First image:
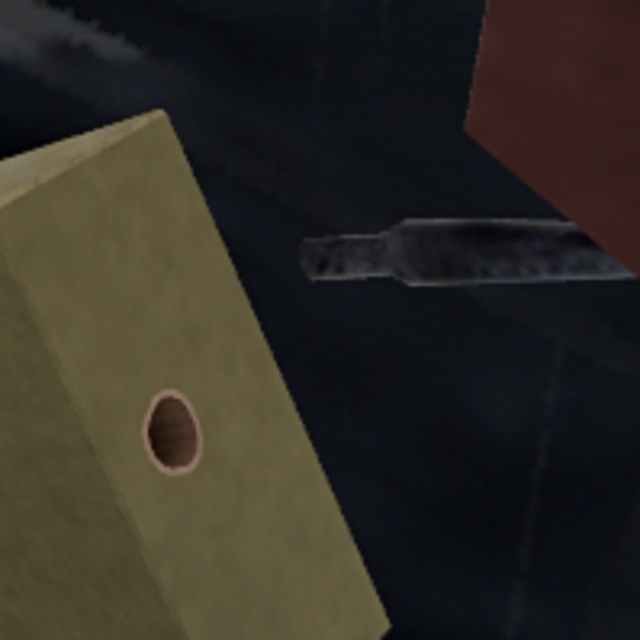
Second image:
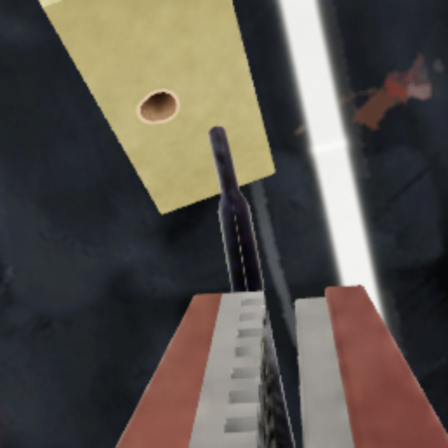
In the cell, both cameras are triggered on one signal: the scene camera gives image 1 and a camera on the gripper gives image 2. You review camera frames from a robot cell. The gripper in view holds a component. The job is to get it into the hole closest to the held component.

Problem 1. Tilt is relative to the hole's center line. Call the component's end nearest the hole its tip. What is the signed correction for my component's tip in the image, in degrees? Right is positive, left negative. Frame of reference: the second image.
-6°
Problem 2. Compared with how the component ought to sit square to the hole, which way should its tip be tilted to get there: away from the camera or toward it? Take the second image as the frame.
Away from the camera
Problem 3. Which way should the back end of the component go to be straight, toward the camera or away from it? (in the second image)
Toward the camera, by 6°.
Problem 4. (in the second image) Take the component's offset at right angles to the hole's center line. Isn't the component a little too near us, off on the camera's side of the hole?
Yes
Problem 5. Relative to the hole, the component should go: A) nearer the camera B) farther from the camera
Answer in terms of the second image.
B
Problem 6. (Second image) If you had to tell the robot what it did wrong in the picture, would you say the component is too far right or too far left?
I'd say it's too far right.
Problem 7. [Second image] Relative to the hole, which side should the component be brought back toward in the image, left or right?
Left
